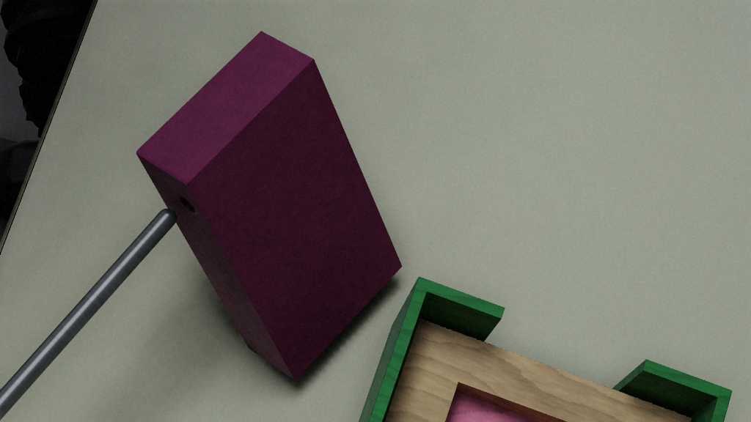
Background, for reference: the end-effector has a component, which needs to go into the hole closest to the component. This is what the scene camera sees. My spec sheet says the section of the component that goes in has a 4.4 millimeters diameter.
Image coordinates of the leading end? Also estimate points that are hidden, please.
[173, 211]
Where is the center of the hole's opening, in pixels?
[186, 204]
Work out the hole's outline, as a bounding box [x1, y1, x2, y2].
[178, 196, 195, 212]
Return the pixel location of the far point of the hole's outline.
[184, 206]
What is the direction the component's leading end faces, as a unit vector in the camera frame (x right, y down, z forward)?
[0.60, -0.72, 0.36]
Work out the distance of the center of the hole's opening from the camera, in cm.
40.0 cm
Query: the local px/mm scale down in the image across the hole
4.5
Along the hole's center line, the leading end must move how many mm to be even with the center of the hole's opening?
2 mm
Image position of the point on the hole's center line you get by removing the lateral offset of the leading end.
[182, 209]
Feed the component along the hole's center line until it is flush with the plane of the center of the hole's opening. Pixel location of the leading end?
[177, 206]
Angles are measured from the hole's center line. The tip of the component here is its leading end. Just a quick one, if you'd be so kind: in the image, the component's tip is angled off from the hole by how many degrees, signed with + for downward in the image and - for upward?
-3°
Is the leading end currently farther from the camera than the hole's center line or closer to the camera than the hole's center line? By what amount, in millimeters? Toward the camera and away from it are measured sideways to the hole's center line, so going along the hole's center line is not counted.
farther, 7 mm
